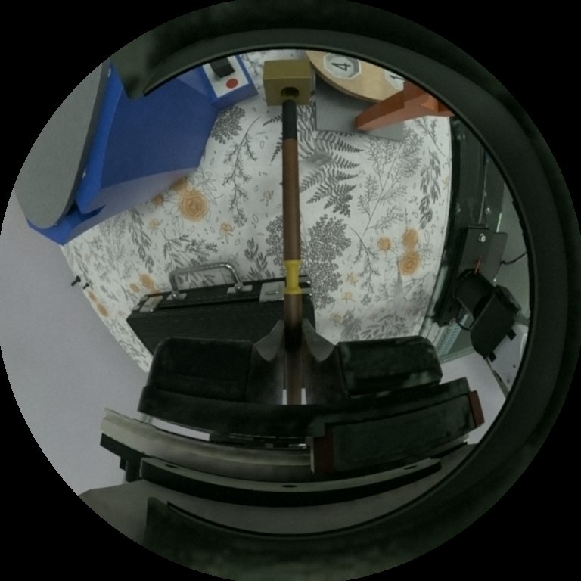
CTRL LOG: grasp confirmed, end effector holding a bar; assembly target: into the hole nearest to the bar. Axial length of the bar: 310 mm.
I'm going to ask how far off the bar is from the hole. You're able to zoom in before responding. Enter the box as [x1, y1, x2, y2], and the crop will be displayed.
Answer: [230, 60, 330, 160]
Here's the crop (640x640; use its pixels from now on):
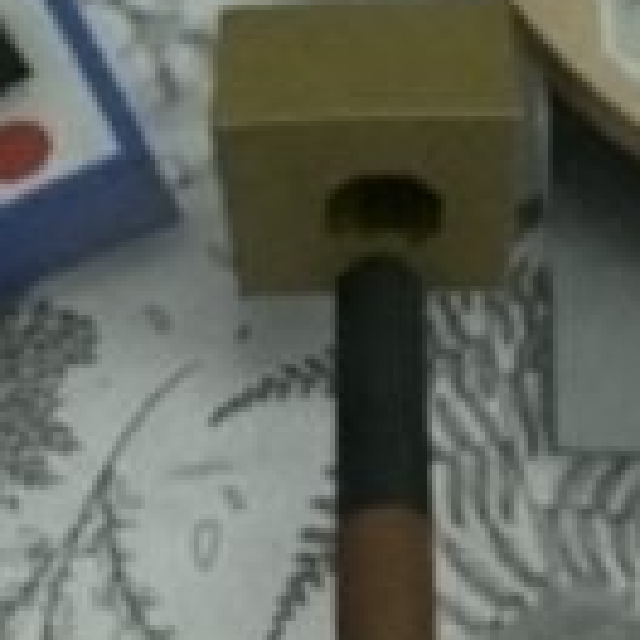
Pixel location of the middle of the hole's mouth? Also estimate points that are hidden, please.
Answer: [383, 213]
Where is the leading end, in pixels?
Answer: [378, 275]
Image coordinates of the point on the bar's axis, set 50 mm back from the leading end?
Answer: [384, 535]
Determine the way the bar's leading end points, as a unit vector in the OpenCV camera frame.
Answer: [-0.02, -1.00, -0.10]
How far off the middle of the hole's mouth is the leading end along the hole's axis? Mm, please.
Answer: 2.3 mm
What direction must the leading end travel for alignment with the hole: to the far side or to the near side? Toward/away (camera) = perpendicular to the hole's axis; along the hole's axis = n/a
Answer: Near side
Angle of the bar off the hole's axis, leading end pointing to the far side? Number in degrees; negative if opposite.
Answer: 0.4
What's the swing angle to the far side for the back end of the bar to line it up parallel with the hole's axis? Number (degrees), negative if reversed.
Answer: 0.4
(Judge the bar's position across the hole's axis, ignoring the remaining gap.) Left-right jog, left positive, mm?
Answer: -1.0 mm
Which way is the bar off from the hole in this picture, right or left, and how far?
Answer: Left, 1.0 mm
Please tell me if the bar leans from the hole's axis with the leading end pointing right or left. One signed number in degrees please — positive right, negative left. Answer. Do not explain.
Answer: 0.4
